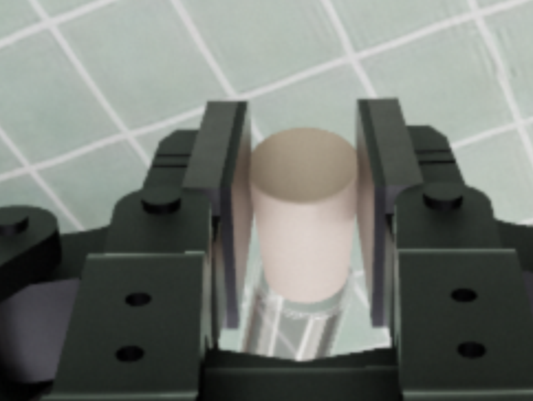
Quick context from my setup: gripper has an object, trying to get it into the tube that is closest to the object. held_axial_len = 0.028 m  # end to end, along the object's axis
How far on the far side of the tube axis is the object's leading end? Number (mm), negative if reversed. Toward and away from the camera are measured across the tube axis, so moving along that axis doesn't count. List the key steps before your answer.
Leading end at (306, 272), tube at (304, 275)
Gap along the axis ≈ 3.0 mm
Pushed straight in, it lands at (303, 281)
Its miss has a component of 6.6 px towards the camera
Scale that way ≈ 4.09 px/mm
Offset = 6.6 / 4.09 = 1.6 mm
So: -1.6

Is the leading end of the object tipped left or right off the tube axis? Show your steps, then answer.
Leading end at (306, 272)
20 mm back along its center line: (304, 196)
If it were straight, that would be at (325, 199)
The difference has a component of 20.6 px left
At about 5.88 px/mm, that's 20.6 / 5.88 = 3.5 mm
Its back end leans asin(3.5 / 20) = 10° that way, so its leading end points right
So: Right
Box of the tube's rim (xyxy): [259, 240, 349, 311]
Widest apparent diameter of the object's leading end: 84 px
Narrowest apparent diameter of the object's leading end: 64 px
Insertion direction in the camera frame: [-0.15, 0.79, 0.60]
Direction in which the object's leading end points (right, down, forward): [0.03, 0.81, 0.59]
